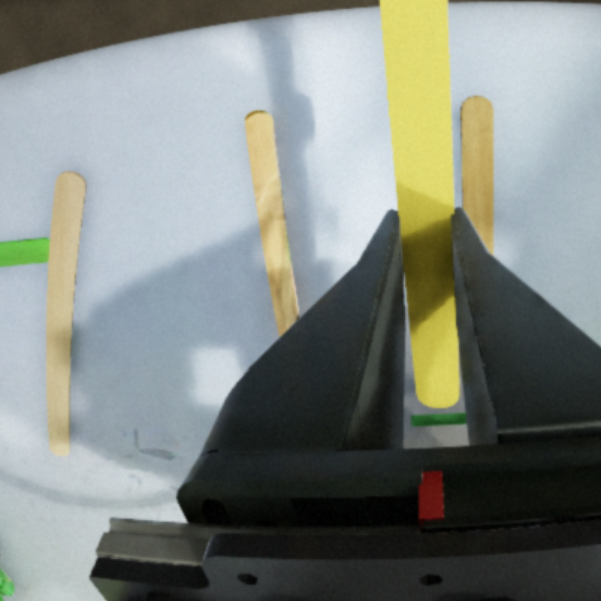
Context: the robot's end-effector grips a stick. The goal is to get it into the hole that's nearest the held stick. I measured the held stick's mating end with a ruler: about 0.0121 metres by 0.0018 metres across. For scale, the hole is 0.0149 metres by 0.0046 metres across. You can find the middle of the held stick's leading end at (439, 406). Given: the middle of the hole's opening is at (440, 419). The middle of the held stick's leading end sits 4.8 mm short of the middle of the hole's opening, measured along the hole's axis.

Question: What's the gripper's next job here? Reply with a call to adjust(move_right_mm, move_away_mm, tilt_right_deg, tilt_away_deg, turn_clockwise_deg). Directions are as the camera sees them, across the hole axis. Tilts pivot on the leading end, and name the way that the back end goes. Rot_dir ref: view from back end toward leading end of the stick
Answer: adjust(0.0, -0.1, 1, 0, -4)
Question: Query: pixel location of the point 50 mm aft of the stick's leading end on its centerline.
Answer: (428, 237)
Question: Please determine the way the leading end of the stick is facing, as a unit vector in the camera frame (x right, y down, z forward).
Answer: [0.05, 0.87, 0.48]
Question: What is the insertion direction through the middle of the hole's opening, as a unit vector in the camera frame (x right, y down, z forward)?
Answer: [0.03, 0.88, 0.48]
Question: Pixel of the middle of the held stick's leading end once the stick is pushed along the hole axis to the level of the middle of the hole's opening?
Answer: (440, 419)
